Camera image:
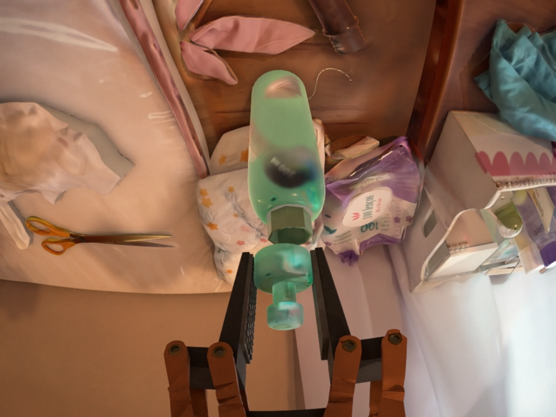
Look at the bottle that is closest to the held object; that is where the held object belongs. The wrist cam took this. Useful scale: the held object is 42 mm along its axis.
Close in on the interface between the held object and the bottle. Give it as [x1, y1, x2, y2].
[240, 200, 400, 360]
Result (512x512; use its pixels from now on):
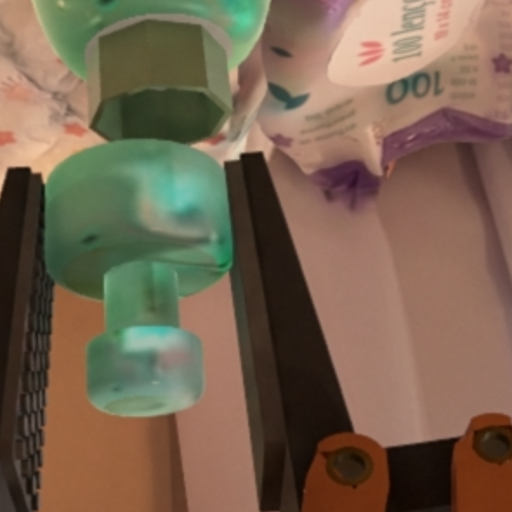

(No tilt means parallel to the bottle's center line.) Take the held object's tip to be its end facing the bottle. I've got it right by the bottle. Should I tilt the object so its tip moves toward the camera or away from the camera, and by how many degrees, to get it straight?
Tip toward the camera, 4°

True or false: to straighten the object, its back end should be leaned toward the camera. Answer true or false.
false

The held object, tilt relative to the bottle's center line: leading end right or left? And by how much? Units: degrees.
0°

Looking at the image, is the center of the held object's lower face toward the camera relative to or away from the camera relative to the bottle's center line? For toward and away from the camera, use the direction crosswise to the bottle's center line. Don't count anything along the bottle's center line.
toward

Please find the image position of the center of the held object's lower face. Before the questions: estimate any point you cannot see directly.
(136,185)

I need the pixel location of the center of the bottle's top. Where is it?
(160,120)

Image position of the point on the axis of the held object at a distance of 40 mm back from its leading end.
(145,394)

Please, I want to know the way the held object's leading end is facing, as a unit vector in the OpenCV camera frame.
[-0.03, -0.78, 0.62]

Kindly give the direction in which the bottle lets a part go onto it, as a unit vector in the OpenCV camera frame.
[-0.04, -0.82, 0.57]

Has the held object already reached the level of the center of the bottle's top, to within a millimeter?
no

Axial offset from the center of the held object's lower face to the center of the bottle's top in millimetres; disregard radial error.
14.2 mm
